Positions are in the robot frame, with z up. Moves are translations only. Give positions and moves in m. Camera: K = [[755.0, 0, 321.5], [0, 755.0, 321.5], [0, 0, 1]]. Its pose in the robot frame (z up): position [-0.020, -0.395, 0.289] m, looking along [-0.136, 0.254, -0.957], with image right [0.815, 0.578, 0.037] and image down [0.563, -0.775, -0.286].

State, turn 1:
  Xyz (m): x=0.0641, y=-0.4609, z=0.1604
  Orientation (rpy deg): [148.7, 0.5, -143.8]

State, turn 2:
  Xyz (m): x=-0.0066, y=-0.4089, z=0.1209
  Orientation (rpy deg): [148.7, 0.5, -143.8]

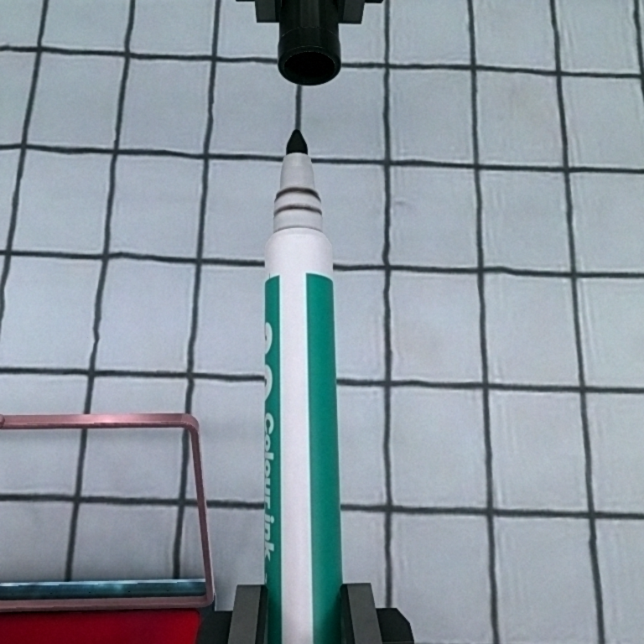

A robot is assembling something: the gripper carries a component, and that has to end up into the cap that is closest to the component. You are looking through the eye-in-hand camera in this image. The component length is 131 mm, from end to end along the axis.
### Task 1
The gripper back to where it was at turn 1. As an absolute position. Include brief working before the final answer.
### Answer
Now at x=-0.0066, y=-0.4089, z=0.1209
Move by x=0.0707, y=-0.0520, z=0.0395
x: -0.0066 + 0.0707 = 0.0641
y: -0.4089 - 0.0520 = -0.4609
z: 0.1209 + 0.0395 = 0.1604
Final answer: x=0.0641, y=-0.4609, z=0.1604
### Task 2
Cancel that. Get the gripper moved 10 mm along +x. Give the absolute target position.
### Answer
x=0.0034, y=-0.4089, z=0.1209
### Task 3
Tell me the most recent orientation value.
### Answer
[148.7, 0.5, -143.8]
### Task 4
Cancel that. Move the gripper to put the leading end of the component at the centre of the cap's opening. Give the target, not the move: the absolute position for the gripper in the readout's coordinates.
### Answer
x=-0.0132, y=-0.3942, z=0.1244
